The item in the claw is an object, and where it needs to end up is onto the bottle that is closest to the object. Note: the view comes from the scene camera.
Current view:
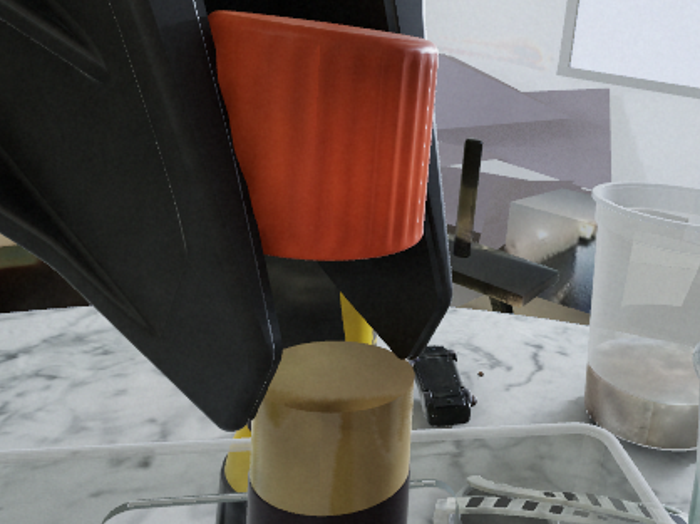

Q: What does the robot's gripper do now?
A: Move the object 3.0 mm to the right and 7.1 mm away from the viewer. Then slide it straight on.

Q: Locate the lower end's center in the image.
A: x=317, y=225

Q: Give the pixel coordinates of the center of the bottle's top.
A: x=336, y=372

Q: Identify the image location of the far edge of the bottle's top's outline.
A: x=336, y=339

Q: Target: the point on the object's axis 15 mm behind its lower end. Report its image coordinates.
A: x=324, y=92

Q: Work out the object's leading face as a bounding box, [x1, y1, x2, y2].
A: [201, 197, 422, 261]

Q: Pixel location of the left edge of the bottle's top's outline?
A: x=252, y=373

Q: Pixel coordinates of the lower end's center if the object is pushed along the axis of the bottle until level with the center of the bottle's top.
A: x=310, y=400

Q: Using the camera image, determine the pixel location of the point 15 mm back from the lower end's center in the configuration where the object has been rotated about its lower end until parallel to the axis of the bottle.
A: x=322, y=91
